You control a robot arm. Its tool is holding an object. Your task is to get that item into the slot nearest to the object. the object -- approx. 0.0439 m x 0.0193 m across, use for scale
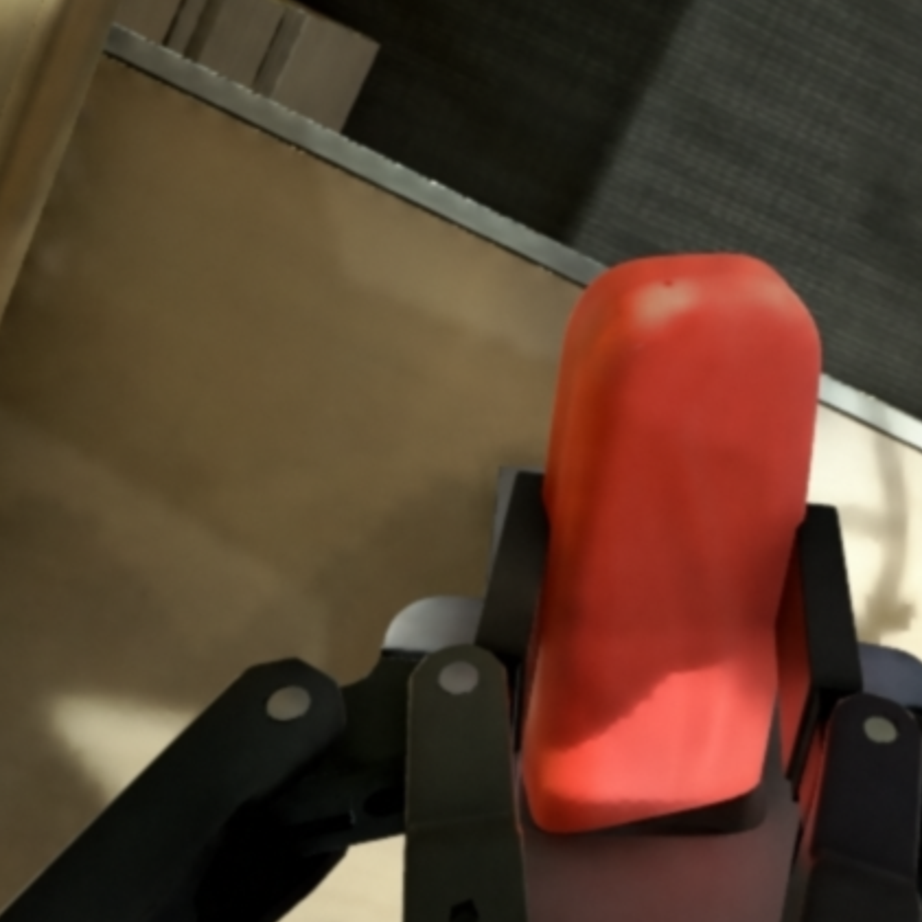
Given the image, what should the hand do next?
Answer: Twist the object 13 degrees clockwise, as seen from its back end. Then slide it straight in.

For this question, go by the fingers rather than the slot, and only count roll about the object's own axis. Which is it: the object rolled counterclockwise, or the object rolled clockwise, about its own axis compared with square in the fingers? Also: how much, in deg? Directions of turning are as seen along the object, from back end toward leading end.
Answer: 19 degrees counterclockwise

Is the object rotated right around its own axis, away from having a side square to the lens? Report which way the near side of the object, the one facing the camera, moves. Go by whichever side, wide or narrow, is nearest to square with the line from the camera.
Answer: Yes

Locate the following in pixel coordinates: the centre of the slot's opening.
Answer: (641, 780)

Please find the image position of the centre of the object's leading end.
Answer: (642, 771)

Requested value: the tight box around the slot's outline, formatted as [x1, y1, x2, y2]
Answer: [515, 730, 767, 836]

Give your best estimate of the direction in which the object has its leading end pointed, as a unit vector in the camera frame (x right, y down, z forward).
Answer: [-0.09, 0.87, 0.48]

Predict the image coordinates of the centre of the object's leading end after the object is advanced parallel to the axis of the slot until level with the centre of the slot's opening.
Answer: (641, 781)
